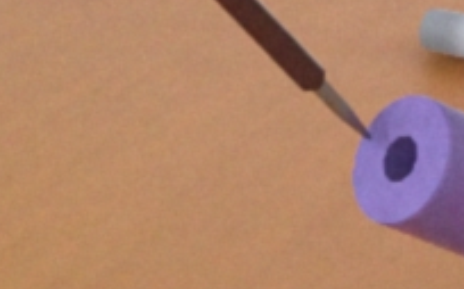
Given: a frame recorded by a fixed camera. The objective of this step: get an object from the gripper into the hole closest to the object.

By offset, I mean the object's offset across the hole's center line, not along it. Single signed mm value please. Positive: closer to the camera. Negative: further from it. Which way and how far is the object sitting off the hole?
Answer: -2
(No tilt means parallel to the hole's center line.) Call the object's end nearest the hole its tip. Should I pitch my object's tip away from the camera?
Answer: Yes.
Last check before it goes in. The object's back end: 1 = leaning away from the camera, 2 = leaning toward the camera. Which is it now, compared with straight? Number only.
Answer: 1
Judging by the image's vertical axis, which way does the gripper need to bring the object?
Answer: Down
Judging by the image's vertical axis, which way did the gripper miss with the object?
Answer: Up
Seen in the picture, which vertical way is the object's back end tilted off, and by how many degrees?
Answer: Up, 20°
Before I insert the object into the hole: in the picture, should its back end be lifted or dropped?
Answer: Dropped
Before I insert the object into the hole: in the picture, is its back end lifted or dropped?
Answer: Lifted
